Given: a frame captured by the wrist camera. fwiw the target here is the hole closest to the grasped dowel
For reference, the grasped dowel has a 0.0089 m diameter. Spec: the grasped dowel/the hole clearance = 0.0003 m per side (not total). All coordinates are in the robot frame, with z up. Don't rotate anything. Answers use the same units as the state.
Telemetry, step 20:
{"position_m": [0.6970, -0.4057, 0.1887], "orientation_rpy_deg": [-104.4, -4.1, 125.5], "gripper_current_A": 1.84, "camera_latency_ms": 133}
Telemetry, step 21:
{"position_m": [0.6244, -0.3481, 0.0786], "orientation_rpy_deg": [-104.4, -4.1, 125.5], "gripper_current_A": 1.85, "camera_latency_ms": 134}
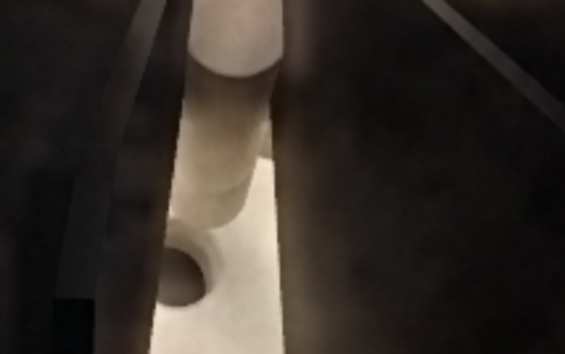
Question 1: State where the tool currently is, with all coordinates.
[0.6244, -0.3481, 0.0786]

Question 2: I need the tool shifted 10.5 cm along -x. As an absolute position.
[0.5194, -0.3481, 0.0786]
